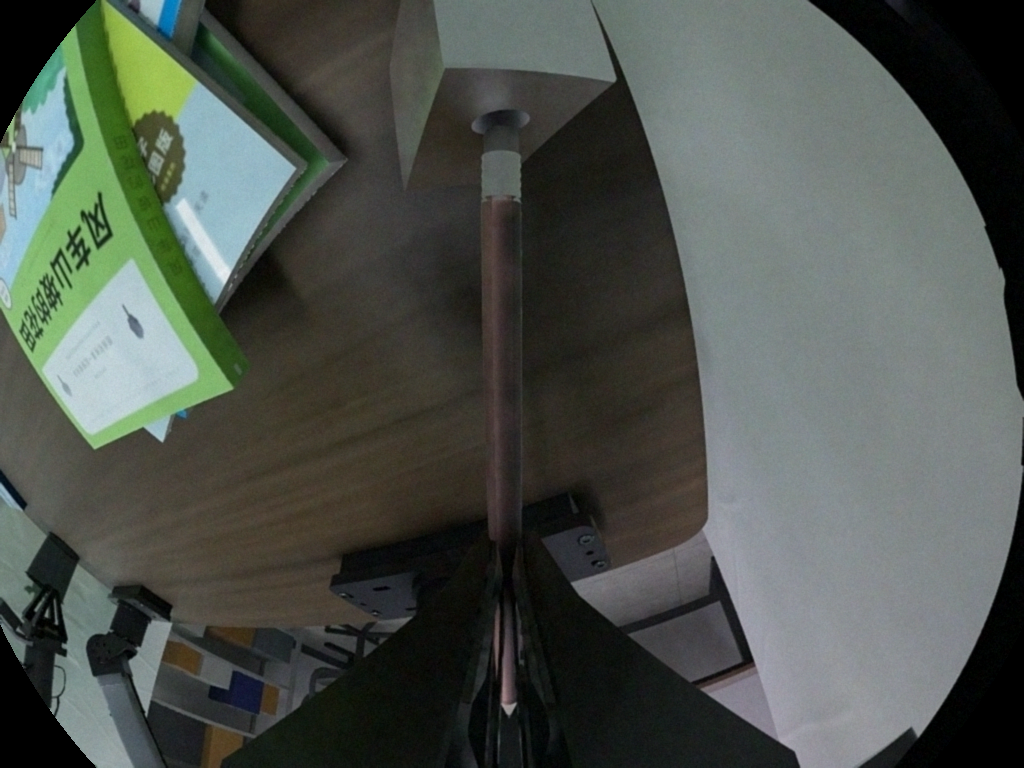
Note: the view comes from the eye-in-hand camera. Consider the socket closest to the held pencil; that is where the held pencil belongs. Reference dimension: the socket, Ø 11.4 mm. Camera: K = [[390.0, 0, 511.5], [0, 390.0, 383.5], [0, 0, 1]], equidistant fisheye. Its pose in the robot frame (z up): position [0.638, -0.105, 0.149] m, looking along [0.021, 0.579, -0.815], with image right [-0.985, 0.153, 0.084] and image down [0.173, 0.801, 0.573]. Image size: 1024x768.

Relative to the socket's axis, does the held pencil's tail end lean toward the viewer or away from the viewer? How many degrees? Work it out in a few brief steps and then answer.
If it were straight, the held pencil would be seen about 65° from end-on
It's seen about 67° from end-on
Its tail end leans 67 - 65 = 2° away from the viewer, so its leading end points toward the viewer
Answer: 2° away
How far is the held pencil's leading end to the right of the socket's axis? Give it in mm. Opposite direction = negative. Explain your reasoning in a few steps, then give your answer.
Leading end at (501, 130), socket at (500, 122)
Gap along the axis ≈ 0.7 mm
Pushed straight in, it lands at (500, 127)
Its miss has a component of 1.0 px to the left
Scale that way ≈ 5.08 px/mm
Offset = 1.0 / 5.08 = 0.2 mm
Answer: -0.2
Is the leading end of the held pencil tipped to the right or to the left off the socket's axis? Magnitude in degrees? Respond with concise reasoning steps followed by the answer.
Leading end at (501, 130)
50 mm back along its center line: (502, 374)
If it were straight, that would be at (542, 372)
The difference has a component of 39.6 px to the left
At about 5.01 px/mm, that's 39.6 / 5.01 = 7.9 mm
Its tail end leans asin(7.9 / 50) = 9° that way, so its leading end points to the right
Answer: 9° right
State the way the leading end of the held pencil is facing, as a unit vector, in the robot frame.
[-0.17, -0.92, -0.36]
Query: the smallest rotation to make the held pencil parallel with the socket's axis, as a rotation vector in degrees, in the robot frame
[2, -4, 8]
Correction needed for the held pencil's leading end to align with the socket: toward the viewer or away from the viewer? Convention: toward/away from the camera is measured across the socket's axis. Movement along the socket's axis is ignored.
toward
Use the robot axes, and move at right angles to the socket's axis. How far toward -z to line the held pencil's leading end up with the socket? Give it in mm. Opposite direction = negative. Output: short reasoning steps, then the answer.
Move to the right ≈ 0.2 mm, along [-1.00, -0.02, 0.06]
Move away from the viewer ≈ -2.2 mm, along [-0.07, 0.39, -0.92]
z: 0.2 × 0.06 + -2.2 × -0.92 = 2.0 mm
Answer: -2.0
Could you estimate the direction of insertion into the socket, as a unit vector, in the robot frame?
[-0.01, -0.92, -0.39]
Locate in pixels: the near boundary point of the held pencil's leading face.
(499, 123)
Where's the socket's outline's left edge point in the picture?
(471, 128)
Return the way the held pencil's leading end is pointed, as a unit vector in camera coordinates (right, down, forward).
[-0.01, -0.97, -0.24]
